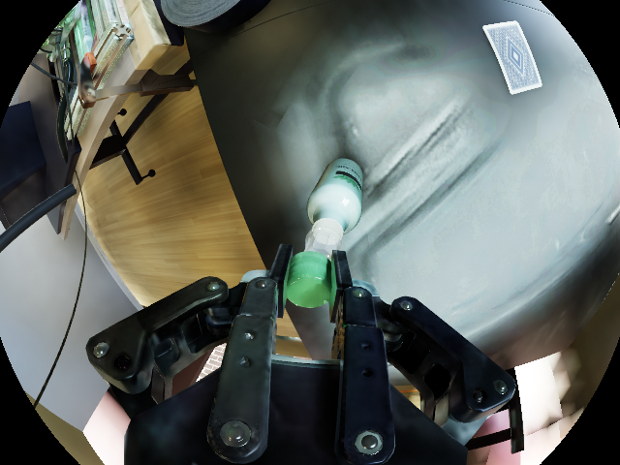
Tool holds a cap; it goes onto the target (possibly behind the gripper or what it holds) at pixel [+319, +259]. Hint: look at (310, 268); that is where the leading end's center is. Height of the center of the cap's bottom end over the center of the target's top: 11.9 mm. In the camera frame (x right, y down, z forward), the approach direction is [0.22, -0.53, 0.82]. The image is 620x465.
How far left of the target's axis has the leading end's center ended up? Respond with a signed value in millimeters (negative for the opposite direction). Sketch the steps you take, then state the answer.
Leading end at (310, 268), target at (319, 259)
Gap along the axis ≈ 11.9 mm
Pushed straight on, it lands at (314, 255)
Its miss has a component of 5.7 px left
Scale that way ≈ 1.64 px/mm
Offset = 5.7 / 1.64 = 3.5 mm
Answer: 3.5
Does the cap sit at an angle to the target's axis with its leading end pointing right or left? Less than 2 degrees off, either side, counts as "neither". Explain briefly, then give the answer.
Leading end at (310, 268)
10 mm back along its center line: (309, 280)
If it were straight, that would be at (305, 280)
The difference has a component of 3.4 px right
At about 1.88 px/mm, that's 3.4 / 1.88 = 1.8 mm
Its rear end leans asin(1.8 / 10) = 10° that way, so its leading end points left
Answer: Left
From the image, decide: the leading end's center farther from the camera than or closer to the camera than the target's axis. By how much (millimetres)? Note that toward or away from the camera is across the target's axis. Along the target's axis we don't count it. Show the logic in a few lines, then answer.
Leading end at (310, 268), target at (319, 259)
Gap along the axis ≈ 11.9 mm
Pushed straight on, it lands at (314, 255)
Its miss has a component of 2.8 px closer to the camera
Scale that way ≈ 1.24 px/mm
Offset = 2.8 / 1.24 = 2.3 mm
Answer: 2.3 mm closer
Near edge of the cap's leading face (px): (315, 251)
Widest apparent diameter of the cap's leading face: 44 px
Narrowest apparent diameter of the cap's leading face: 33 px
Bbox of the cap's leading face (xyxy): [288, 250, 332, 283]
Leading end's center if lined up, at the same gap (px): (314, 272)
